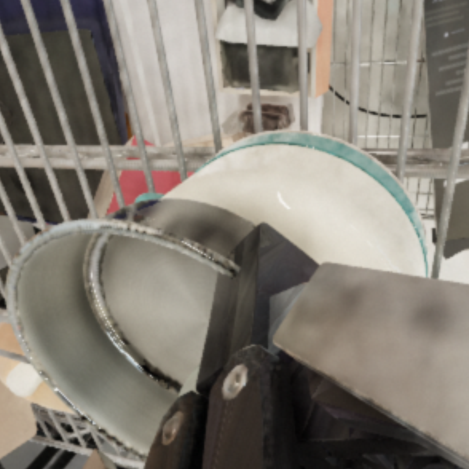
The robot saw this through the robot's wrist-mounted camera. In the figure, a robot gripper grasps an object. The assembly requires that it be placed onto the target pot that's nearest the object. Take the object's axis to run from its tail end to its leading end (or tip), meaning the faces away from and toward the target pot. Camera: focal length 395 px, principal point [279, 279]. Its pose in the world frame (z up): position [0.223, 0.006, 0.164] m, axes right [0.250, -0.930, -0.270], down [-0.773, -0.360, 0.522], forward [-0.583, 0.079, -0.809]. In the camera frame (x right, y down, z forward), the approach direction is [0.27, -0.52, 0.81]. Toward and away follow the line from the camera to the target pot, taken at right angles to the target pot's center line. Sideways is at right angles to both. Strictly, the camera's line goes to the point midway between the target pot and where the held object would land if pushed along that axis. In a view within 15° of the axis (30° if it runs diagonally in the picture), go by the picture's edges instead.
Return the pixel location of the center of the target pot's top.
[258, 337]

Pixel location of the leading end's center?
[209, 318]

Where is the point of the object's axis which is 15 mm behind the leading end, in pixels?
[187, 350]

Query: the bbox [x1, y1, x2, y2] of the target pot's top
[127, 200, 408, 434]

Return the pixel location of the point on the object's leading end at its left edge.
[95, 253]

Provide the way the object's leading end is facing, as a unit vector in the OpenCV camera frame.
[0.30, -0.56, 0.78]

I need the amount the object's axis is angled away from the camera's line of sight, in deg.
49°

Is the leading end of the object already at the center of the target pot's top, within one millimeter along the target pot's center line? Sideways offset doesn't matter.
No

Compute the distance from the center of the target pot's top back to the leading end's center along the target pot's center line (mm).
14.0 mm

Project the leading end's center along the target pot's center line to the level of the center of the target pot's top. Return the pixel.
[225, 295]

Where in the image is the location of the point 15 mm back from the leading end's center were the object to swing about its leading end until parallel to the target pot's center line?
[188, 348]

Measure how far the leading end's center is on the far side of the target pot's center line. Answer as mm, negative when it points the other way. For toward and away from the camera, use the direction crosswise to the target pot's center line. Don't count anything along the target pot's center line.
-10.2

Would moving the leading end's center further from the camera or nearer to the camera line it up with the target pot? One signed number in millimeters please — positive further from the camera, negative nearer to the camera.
10.2

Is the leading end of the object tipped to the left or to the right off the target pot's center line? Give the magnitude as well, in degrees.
0°

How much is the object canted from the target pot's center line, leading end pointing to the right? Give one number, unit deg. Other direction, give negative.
0

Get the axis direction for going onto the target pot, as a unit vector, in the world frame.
[0.00, 0.00, -1.00]

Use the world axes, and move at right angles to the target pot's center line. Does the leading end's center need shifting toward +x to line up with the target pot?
No

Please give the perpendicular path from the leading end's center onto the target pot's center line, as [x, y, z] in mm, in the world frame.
[-13.5, -16.0, 0.0]

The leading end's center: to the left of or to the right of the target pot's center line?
Left

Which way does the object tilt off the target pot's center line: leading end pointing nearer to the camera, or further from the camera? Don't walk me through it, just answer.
Nearer

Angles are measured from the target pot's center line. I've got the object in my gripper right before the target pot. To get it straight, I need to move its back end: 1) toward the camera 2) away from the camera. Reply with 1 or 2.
1

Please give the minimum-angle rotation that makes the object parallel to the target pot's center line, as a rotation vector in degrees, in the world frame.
[1, 3, 0]
